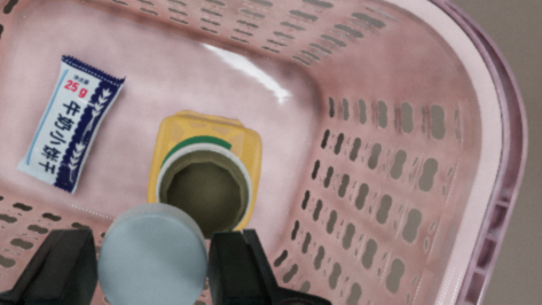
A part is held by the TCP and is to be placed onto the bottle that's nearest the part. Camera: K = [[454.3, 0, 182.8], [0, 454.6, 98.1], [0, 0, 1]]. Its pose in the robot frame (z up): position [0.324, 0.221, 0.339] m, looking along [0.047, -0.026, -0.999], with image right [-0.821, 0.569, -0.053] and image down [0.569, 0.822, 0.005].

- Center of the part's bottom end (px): [154, 255]
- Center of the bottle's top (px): [203, 199]
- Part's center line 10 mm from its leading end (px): [152, 265]
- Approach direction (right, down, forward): [0.05, -0.01, 1.00]
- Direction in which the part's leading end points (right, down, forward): [-0.02, 0.01, 1.00]
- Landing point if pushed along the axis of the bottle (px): [159, 240]
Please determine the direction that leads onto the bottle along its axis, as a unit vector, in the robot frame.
[0.00, 0.00, -1.00]
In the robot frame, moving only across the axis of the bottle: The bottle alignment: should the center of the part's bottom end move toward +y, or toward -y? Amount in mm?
-y, 4 mm
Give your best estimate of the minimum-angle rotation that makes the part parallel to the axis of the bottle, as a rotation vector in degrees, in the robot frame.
[1, 4, 0]
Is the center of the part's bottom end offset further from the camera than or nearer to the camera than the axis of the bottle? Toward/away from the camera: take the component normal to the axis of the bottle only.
Further
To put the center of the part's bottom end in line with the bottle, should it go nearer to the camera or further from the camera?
Nearer
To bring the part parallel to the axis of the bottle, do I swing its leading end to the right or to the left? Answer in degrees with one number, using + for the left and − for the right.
-4
